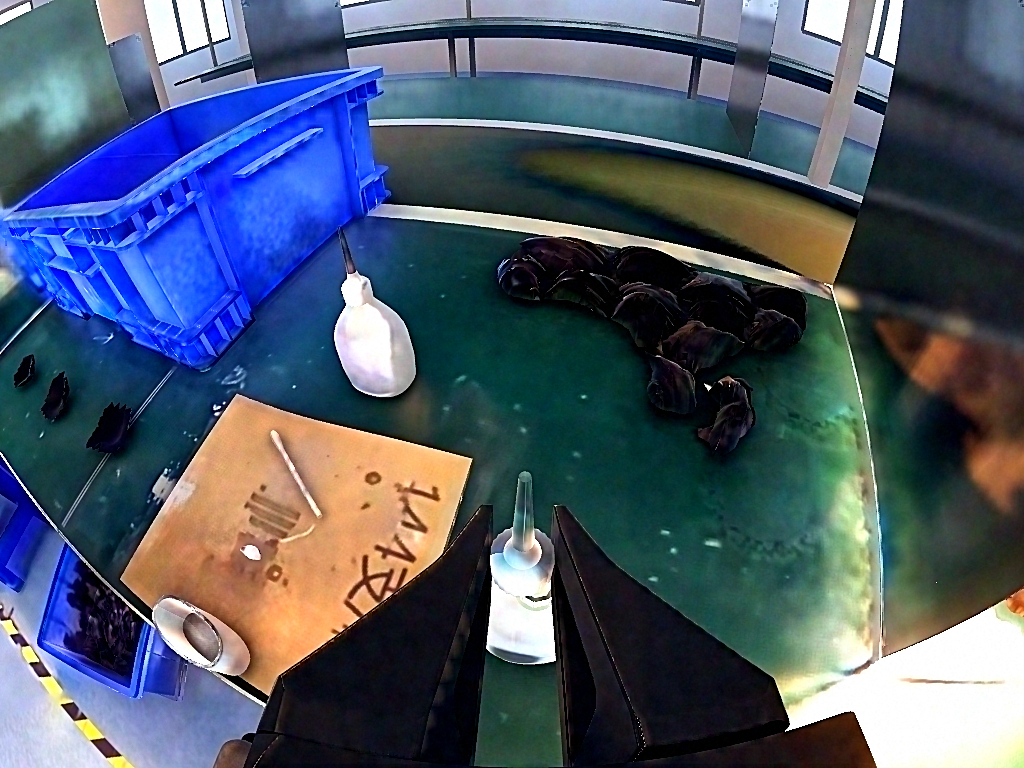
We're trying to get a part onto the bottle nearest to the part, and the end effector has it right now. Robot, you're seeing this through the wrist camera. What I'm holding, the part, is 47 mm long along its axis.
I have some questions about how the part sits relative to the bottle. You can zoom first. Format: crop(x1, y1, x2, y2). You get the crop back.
crop(440, 490, 620, 670)
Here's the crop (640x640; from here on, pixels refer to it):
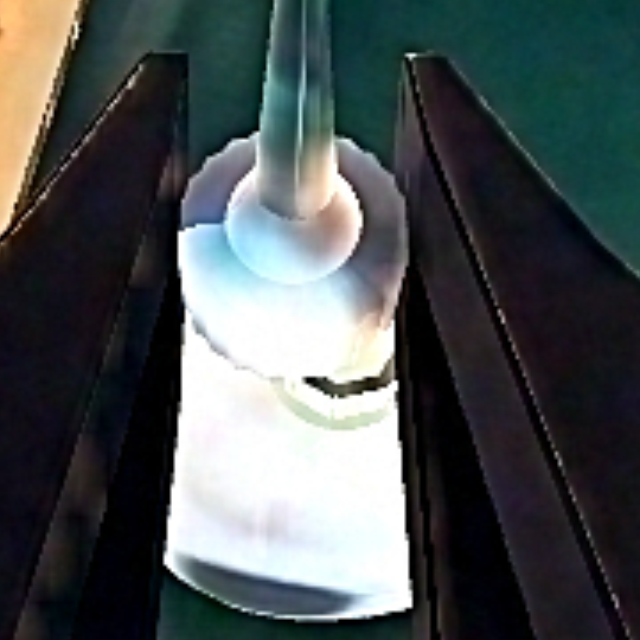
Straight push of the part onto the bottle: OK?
No. Shift the part 5 mm right and 3 mm away from the camera. Then guide it straight on.
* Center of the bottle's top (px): (345, 333)
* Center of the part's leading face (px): (291, 278)
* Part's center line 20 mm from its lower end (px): (294, 171)
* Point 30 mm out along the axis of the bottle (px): (360, 219)
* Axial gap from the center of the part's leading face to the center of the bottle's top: 26 mm
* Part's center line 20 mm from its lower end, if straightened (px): (292, 179)
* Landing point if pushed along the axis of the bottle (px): (289, 367)
